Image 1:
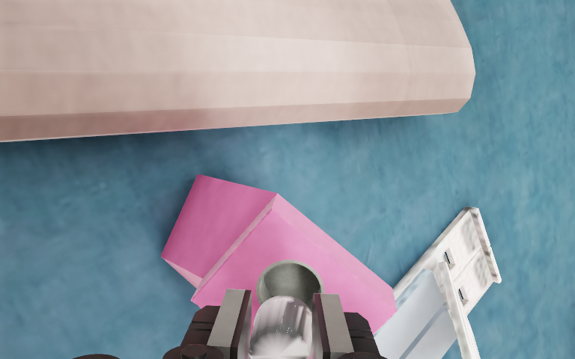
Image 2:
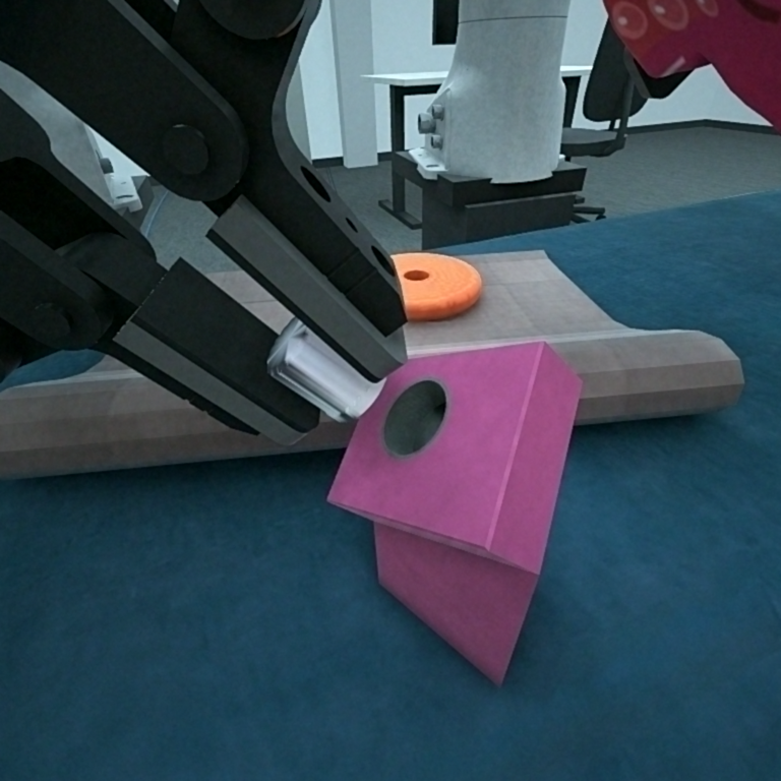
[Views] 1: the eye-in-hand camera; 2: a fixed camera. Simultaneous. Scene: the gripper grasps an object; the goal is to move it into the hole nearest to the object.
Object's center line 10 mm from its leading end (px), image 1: (281, 340)
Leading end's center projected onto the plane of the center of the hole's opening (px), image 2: (414, 421)
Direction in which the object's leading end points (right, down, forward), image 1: [0.09, -0.20, 0.98]
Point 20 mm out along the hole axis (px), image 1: (284, 323)
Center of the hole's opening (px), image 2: (413, 416)
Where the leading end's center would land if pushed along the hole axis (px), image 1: (289, 296)
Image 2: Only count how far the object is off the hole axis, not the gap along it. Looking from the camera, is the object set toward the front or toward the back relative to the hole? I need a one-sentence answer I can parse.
It is set toward the front.
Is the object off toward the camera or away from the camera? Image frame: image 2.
toward the camera
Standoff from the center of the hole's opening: 17.3 mm
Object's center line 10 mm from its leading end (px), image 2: (322, 360)
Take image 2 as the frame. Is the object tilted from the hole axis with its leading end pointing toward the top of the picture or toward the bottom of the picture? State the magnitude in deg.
1° down
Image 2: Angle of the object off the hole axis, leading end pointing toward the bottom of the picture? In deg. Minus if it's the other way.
1
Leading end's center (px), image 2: (359, 386)
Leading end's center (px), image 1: (284, 323)
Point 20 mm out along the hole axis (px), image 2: (349, 374)
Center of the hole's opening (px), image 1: (290, 291)
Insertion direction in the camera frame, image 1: [0.09, -0.25, 0.97]
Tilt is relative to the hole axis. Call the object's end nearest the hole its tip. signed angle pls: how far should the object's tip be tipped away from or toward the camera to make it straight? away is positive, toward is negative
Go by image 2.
+3°
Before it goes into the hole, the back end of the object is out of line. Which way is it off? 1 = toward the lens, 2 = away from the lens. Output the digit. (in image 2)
2
